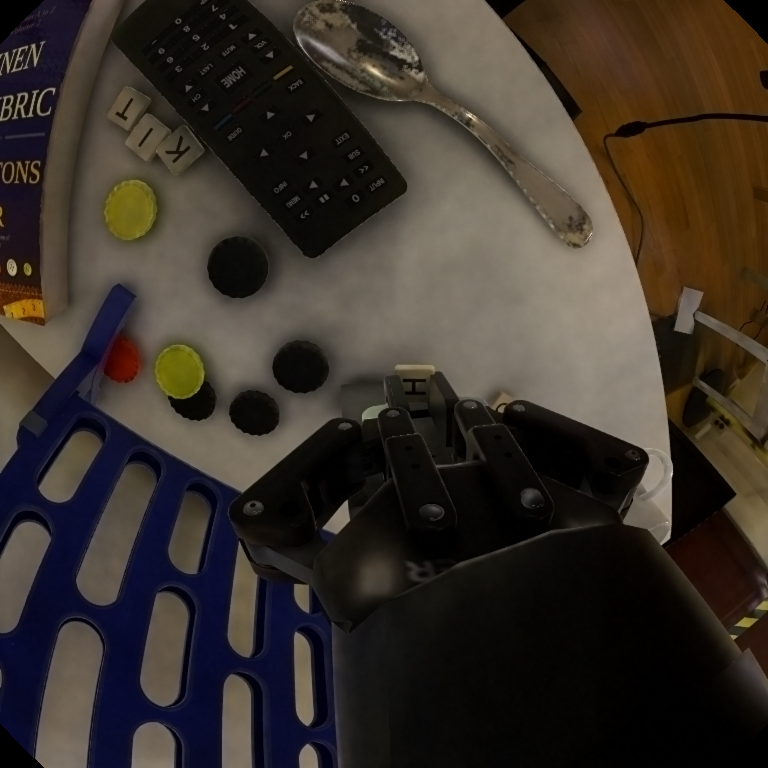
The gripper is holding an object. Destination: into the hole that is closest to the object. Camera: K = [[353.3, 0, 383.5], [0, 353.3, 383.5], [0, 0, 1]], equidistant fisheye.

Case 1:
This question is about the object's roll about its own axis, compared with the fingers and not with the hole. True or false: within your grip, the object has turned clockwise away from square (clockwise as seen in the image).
True
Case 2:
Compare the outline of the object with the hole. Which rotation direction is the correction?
Counterclockwise
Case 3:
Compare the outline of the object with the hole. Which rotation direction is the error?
Clockwise
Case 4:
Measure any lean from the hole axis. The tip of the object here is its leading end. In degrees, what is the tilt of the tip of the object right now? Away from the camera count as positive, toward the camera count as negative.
-3.2°
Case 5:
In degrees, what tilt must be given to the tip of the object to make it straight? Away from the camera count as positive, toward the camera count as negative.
+3.2°
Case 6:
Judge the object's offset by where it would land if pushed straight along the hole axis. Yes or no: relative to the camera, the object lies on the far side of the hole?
No
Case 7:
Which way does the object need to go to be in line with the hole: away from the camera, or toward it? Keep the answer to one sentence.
It needs to go away from the camera.
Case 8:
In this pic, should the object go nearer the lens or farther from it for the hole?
Farther
